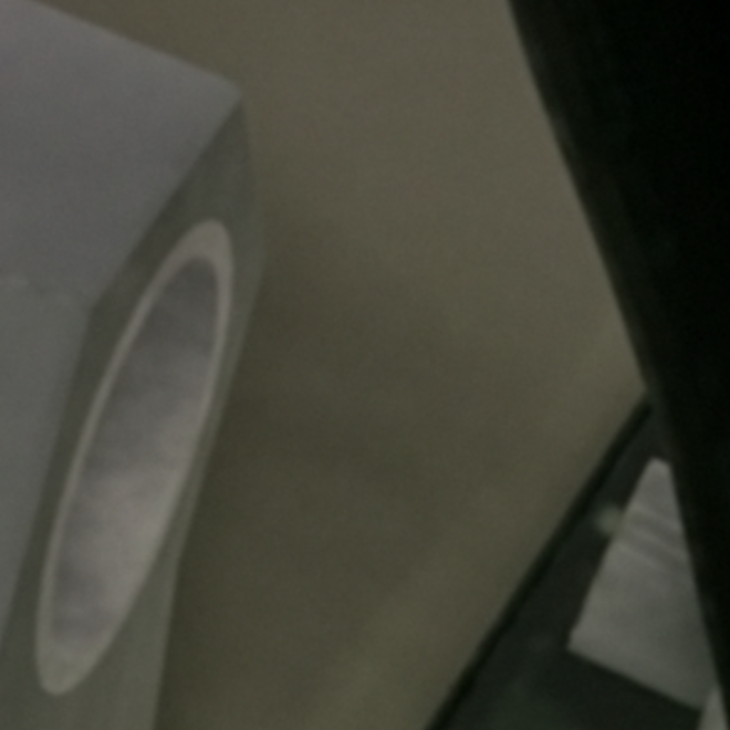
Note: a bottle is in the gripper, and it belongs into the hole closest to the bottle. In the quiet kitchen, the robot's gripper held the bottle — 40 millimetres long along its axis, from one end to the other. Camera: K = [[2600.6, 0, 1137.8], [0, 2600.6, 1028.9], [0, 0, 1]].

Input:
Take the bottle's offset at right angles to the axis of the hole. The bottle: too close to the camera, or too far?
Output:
Too close
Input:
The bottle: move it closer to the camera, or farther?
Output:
Farther
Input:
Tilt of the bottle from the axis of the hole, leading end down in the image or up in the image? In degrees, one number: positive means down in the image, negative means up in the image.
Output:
-4.7
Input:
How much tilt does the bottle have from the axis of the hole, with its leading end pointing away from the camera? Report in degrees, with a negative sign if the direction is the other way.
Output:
-4.4
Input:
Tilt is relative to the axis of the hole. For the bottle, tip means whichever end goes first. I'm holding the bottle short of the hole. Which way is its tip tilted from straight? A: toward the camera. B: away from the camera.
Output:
A
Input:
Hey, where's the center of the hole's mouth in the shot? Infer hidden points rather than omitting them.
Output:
(138, 460)
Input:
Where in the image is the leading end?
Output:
(609, 553)
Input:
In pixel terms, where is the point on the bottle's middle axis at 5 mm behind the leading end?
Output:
(690, 592)
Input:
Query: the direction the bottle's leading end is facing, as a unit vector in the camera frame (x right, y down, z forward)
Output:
[-0.88, -0.39, -0.28]
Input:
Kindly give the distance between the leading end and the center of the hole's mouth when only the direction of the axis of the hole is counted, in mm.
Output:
26.1 mm
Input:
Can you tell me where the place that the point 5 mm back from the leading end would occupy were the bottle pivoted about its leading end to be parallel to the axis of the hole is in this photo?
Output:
(693, 585)
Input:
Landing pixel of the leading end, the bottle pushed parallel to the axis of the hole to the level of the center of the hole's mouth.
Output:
(153, 379)
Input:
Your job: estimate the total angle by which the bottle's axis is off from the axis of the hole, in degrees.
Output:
6.4°
